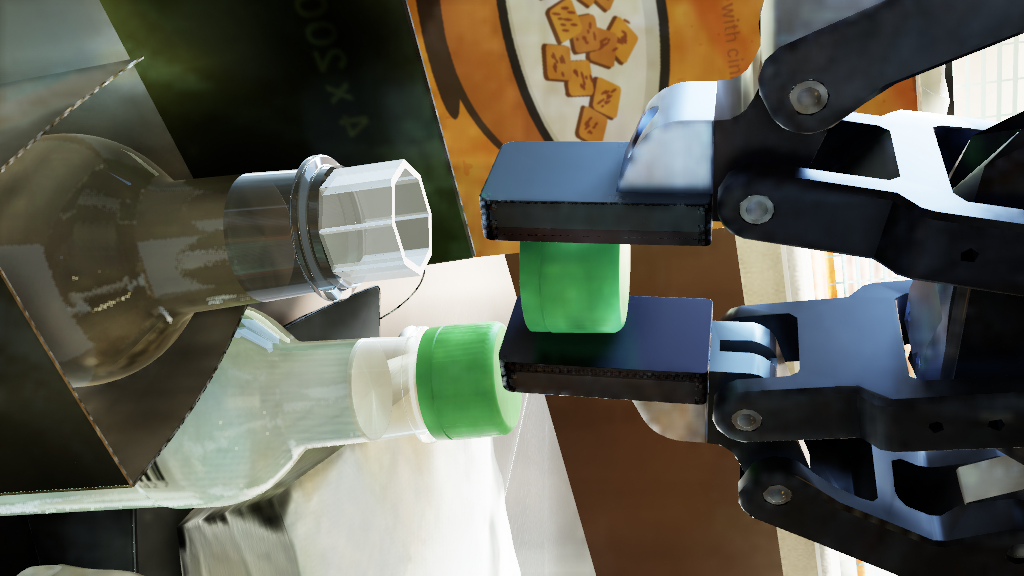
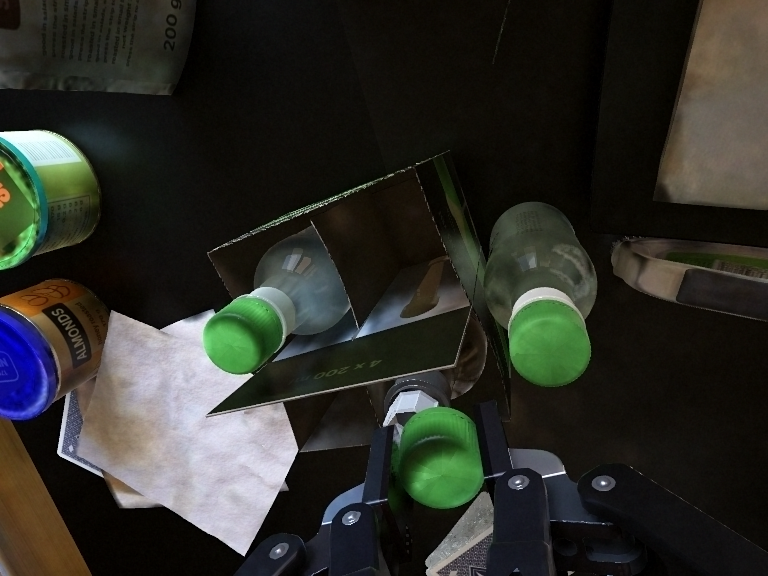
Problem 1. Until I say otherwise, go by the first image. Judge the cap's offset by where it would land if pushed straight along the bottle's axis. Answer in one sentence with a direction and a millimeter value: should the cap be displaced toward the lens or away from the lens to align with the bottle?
It should be displaced 12 mm toward the lens.
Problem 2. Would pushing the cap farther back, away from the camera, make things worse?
Yes
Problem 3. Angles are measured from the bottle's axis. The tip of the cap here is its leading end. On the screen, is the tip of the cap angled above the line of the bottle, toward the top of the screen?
Yes
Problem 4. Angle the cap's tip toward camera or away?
away
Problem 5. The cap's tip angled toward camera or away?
toward
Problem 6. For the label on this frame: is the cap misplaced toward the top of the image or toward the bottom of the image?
Bottom
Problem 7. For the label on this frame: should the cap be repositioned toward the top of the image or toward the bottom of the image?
Top
